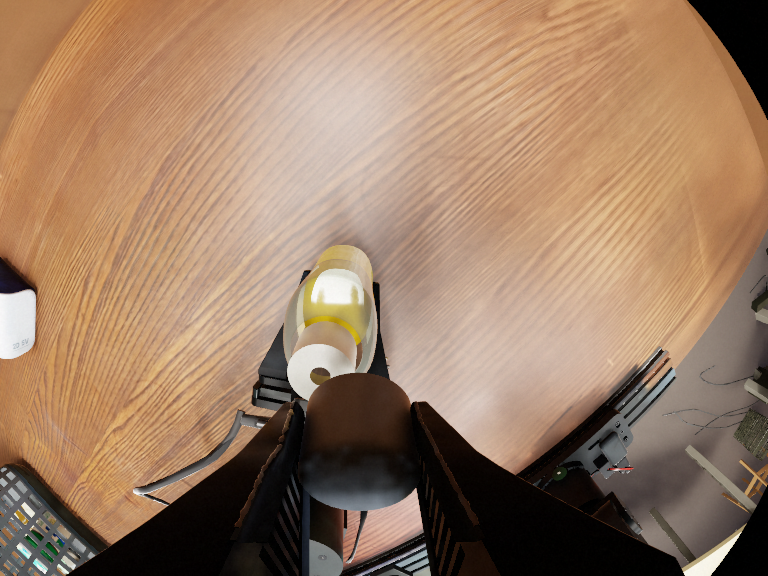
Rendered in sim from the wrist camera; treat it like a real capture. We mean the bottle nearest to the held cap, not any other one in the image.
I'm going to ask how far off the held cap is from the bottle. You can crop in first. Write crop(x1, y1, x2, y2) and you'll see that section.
crop(200, 250, 480, 530)
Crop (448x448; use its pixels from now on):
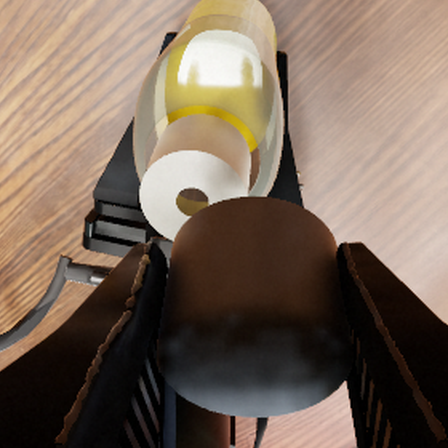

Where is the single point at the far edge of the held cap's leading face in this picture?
x=245, y=316

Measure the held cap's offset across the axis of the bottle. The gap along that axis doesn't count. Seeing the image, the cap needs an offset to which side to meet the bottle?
The left

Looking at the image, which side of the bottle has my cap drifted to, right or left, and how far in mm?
Right, 14.8 mm

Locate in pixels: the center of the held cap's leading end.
x=255, y=262

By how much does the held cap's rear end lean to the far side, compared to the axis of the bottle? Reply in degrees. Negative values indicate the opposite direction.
8.4

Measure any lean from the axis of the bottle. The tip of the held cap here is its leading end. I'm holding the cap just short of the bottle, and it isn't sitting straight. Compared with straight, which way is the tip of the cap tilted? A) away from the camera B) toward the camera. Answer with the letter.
B

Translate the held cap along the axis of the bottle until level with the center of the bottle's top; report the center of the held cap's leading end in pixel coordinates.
x=255, y=196

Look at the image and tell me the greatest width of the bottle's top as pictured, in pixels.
109 px

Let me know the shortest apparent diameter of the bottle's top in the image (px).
93 px

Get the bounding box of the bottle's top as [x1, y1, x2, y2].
[139, 152, 246, 247]

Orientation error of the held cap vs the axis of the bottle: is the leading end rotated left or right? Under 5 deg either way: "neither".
neither

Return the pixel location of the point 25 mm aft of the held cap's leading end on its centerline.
x=254, y=366

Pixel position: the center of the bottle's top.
x=192, y=202

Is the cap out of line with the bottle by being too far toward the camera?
Yes
